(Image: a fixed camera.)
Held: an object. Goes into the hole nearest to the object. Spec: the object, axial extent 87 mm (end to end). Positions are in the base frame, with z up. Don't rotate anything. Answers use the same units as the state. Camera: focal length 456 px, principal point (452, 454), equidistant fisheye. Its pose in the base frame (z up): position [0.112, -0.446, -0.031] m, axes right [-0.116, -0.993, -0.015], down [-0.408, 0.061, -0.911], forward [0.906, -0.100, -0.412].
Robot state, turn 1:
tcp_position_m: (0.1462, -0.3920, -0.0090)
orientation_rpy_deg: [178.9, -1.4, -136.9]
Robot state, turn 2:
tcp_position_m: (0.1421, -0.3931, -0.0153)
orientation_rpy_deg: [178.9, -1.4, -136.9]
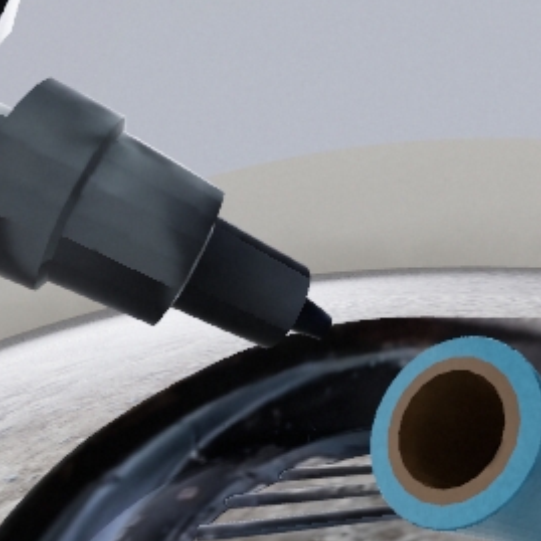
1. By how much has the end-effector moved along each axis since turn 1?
(-0.0041, -0.0011, -0.0063)
